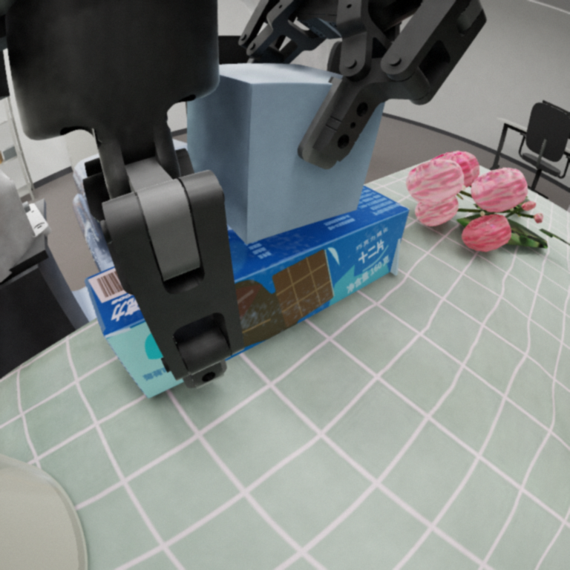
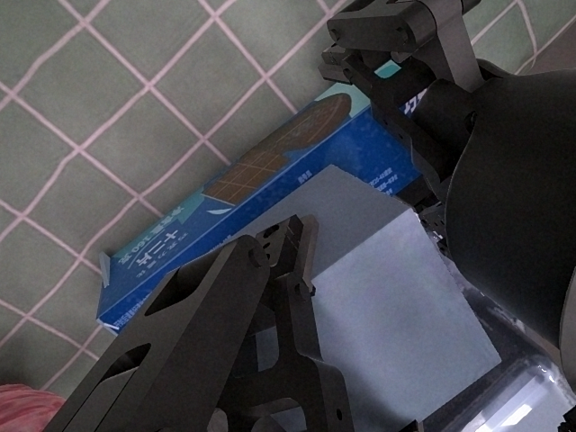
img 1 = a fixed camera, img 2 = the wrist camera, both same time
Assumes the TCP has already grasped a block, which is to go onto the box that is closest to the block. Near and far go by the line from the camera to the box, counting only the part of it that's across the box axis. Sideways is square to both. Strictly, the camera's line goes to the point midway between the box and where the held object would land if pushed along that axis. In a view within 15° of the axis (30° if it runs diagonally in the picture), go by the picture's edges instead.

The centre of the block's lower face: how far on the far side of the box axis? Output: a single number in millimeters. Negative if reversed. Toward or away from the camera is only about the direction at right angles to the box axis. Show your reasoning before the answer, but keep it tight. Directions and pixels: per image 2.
Image 2: leading end at (312, 265), box at (300, 216)
Image 1: leading end at (269, 193), box at (270, 233)
Let g be the gap along the axis, d the offset away from image 2's camera, and s the offset to the right in image 2
s ≈ -10.1 mm
In image 2 it looks 21.4 mm out along the axis: 0.49 g + 0.87 d + 0.04 s = 21.4
In image 1 it looks 24.1 mm out along the axis: 0.84 g + 0.45 d - 0.29 s = 24.1
Solving: g = 16.9 mm, d = 15.6 mm
So: +15.6

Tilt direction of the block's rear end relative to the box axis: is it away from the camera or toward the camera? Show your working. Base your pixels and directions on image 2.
Leading end at (312, 265)
50 mm back along its center line: (350, 320)
If it were straight, that would be at (359, 329)
The difference has a component of 12.2 px toward the camera
At about 2.0 px/mm, that's 12.2 / 2.0 = 6.1 mm
Its rear end leans asin(6.1 / 50) = 7° that way, so its leading end points away from the camera
So: toward
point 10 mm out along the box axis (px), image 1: (269, 218)
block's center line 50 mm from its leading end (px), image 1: (276, 111)
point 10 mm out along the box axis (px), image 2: (306, 224)
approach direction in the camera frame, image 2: [-0.30, -0.37, 0.88]
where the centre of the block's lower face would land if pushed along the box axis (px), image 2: (301, 250)
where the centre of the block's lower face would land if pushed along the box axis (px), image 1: (269, 217)

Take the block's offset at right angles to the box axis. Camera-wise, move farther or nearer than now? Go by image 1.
Nearer

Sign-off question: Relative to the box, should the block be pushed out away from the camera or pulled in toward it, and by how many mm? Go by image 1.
In toward the camera, 18.7 mm
